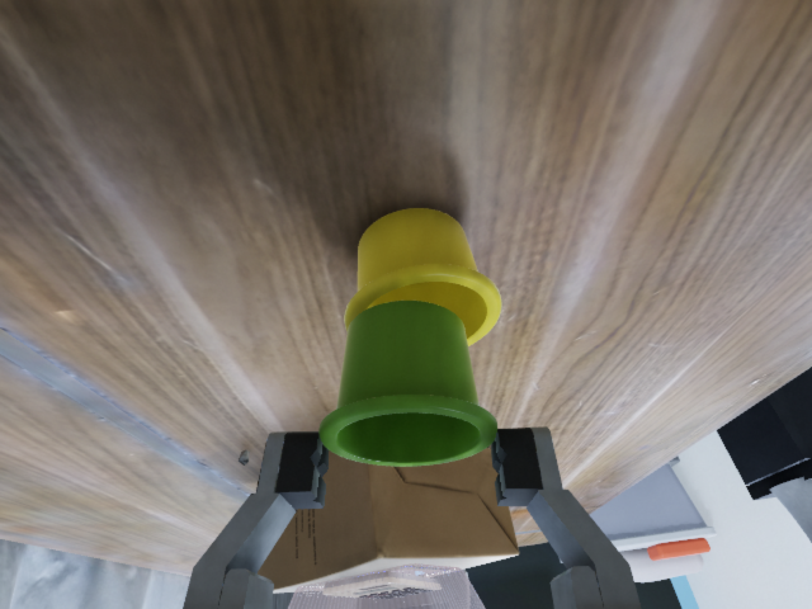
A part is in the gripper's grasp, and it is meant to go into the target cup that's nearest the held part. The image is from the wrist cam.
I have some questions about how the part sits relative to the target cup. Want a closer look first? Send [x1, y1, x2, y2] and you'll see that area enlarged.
[210, 230, 520, 540]
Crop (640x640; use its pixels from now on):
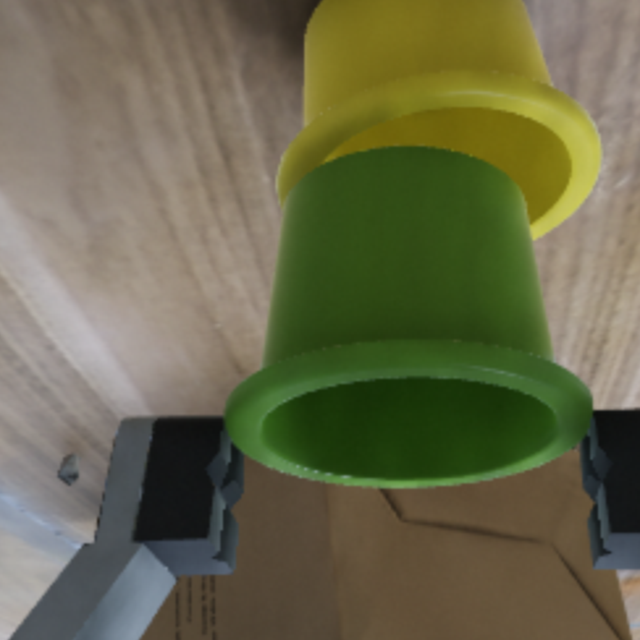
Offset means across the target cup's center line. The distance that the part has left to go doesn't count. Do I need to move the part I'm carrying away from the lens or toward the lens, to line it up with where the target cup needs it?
I need to move it away from the lens.
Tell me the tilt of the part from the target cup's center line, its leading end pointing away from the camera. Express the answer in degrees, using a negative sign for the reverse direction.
0.6
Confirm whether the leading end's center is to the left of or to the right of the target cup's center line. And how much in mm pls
left, 6.6 mm
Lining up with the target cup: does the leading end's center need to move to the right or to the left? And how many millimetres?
right, 6.6 mm
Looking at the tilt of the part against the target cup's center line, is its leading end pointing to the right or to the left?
right
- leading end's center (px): x=404, y=215
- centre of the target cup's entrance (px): x=441, y=192
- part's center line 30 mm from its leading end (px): x=408, y=392
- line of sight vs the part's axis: 57.8°
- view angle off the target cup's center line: 57.0°
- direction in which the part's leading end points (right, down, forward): [-0.02, -0.81, 0.59]
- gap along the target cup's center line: 5.6 mm
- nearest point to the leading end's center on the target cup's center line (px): x=446, y=220
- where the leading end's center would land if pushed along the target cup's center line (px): x=400, y=186
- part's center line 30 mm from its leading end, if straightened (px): x=428, y=391
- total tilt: 5.4°
